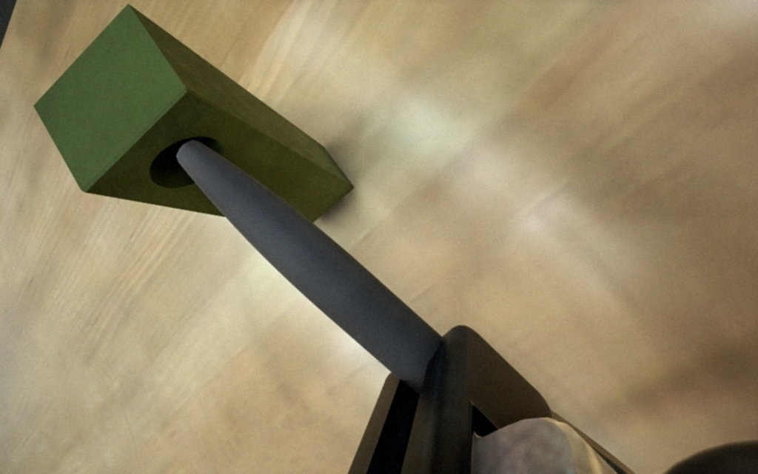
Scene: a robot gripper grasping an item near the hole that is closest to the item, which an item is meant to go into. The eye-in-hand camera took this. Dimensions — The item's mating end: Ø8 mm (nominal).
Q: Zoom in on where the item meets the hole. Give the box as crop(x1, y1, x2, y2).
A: crop(30, 0, 370, 340)
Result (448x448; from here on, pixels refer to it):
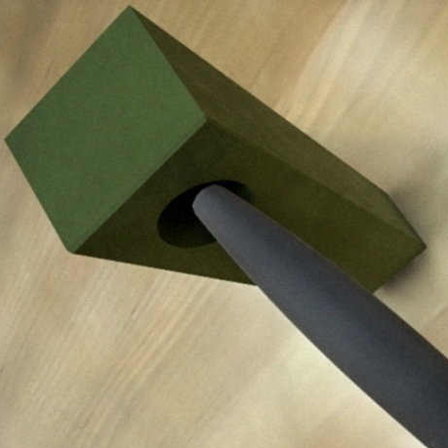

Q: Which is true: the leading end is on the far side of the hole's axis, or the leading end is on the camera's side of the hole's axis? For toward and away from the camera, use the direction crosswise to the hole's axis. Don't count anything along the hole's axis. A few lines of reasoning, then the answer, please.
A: Leading end at (203, 195), hole at (208, 215)
Gap along the axis ≈ 2.7 mm
Pushed straight in, it lands at (192, 179)
Its miss has a component of 39.7 px towards the camera
Scale that way ≈ 5.03 px/mm
Offset = 39.7 / 5.03 = 7.9 mm
Answer: Camera's side

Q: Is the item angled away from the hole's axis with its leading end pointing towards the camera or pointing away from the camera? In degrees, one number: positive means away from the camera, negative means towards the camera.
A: -13

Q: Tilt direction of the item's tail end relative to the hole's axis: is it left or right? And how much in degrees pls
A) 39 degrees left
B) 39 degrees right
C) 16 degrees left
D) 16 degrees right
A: D

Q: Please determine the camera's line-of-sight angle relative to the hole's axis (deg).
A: 55
